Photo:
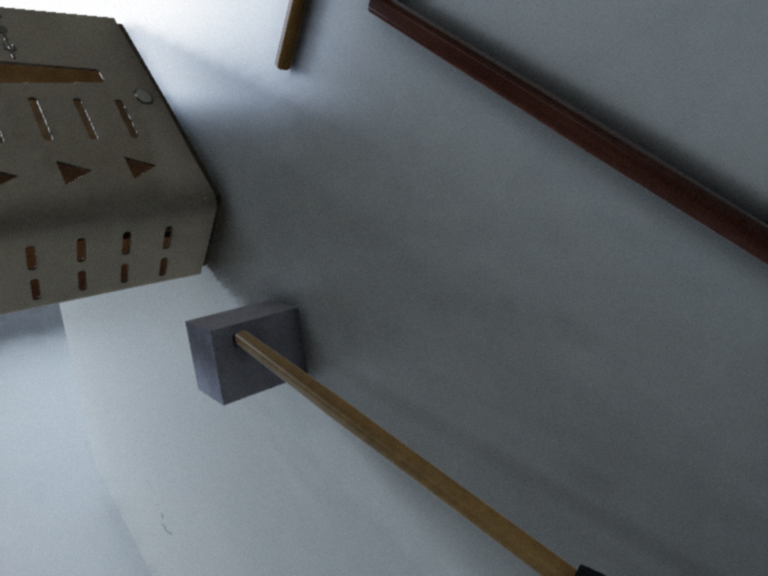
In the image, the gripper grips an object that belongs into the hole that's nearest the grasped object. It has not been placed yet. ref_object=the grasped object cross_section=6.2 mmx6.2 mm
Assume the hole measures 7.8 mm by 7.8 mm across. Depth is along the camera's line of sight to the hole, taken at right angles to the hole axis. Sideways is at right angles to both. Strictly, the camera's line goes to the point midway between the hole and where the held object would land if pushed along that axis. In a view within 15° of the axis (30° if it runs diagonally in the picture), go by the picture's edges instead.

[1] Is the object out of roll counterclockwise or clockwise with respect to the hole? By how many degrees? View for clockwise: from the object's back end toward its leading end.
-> Counterclockwise, 8 degrees
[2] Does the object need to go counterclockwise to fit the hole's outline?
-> No
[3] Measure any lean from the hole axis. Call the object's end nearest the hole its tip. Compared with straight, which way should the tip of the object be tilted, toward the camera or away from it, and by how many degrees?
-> Toward the camera, 2°
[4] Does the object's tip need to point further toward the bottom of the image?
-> Yes
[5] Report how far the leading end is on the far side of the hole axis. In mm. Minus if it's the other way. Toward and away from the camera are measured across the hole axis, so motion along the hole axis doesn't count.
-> -6.3
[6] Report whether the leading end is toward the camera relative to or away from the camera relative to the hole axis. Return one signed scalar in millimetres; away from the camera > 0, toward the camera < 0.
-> -6.3
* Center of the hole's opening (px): x=240, y=339
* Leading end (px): x=241, y=337
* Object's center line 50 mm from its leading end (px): x=285, y=369
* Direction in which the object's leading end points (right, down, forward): [-0.56, -0.18, 0.81]
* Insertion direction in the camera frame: [-0.63, -0.09, 0.77]
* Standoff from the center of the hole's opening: 12.5 mm
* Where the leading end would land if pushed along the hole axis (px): x=230, y=333
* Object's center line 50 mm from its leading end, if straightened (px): x=294, y=357
